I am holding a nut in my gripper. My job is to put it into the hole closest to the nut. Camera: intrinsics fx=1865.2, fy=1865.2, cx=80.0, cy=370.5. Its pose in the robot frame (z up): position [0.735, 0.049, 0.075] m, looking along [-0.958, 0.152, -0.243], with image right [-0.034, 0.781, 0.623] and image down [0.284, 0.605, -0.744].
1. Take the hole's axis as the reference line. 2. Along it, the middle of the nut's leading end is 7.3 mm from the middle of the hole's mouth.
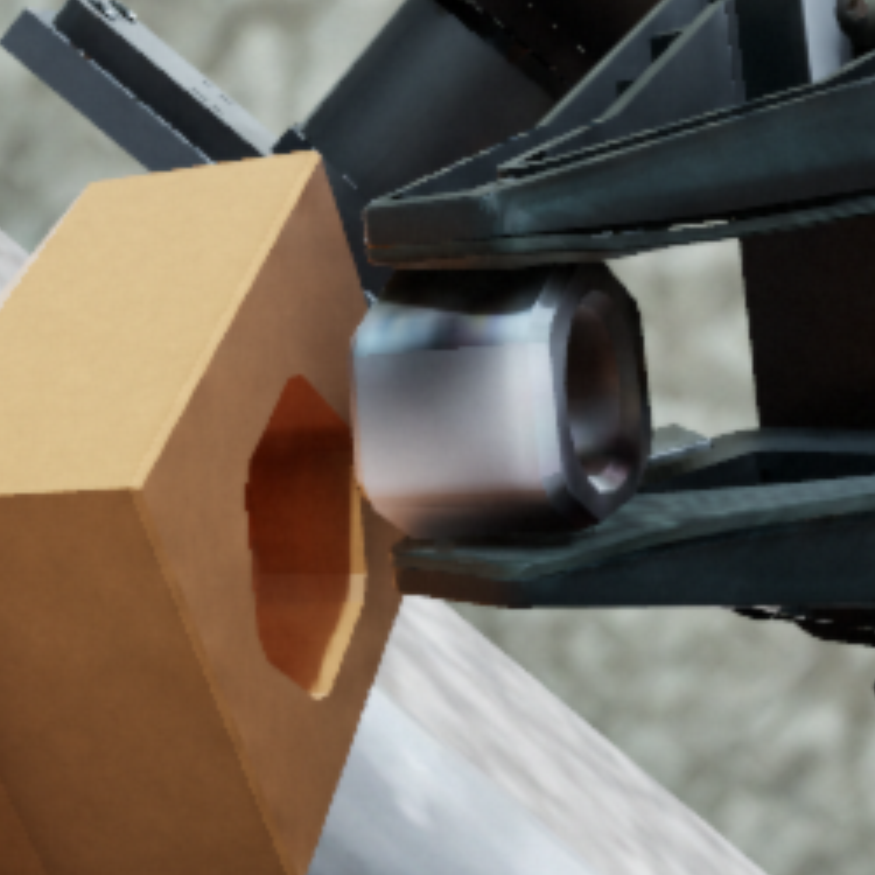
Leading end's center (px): (407, 402)
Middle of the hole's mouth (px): (309, 535)
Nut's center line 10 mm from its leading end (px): (529, 394)
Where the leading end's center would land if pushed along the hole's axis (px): (319, 408)
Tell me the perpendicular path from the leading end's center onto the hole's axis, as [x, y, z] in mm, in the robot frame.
[6.5, 4.3, -7.1]
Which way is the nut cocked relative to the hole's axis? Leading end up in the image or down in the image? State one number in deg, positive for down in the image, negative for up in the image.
-1
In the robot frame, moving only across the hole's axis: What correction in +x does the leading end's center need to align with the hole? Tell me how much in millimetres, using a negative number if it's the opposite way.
6.5
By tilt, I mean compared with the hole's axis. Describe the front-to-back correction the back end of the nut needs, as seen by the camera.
Leaning away from the camera
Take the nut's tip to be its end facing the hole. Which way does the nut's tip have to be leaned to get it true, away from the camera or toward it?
Toward
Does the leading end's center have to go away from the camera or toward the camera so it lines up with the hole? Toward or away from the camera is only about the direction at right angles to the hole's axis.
Toward
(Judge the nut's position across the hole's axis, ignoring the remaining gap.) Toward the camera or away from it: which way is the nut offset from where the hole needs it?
Away
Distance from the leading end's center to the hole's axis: 10.6 mm
